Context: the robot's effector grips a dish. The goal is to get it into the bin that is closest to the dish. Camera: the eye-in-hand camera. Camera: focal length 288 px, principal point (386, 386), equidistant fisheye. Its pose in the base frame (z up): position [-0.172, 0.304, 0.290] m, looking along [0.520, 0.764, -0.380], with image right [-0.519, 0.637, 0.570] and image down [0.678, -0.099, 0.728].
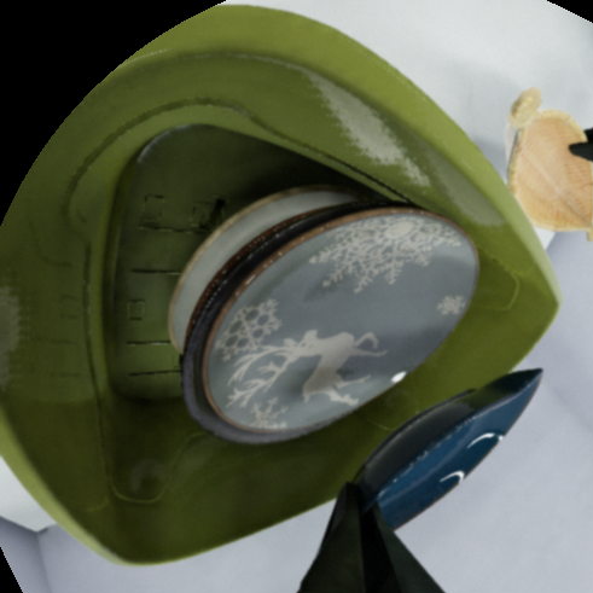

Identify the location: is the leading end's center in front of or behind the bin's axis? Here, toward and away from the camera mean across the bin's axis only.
behind
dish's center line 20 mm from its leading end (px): (428, 472)
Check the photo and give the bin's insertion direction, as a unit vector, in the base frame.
[0.00, 0.00, -1.00]
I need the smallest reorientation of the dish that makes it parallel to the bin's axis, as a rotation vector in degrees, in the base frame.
[-4, 8, 0]
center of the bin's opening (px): (393, 425)
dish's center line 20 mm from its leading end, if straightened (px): (427, 473)
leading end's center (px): (411, 451)
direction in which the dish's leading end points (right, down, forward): [-0.59, -0.63, 0.51]
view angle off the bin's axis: 74.6°
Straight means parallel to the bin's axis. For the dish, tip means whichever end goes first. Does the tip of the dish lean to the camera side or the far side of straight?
It leans to the far side, by 8.4°.
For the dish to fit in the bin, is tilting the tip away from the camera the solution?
No
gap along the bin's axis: 18.1 mm
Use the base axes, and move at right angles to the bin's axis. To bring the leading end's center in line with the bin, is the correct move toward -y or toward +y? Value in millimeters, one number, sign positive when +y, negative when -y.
-15.2
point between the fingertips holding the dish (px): (347, 505)
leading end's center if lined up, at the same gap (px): (409, 446)
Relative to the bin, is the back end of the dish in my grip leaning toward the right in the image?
Yes
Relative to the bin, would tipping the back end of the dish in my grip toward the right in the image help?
No
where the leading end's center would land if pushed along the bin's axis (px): (396, 432)
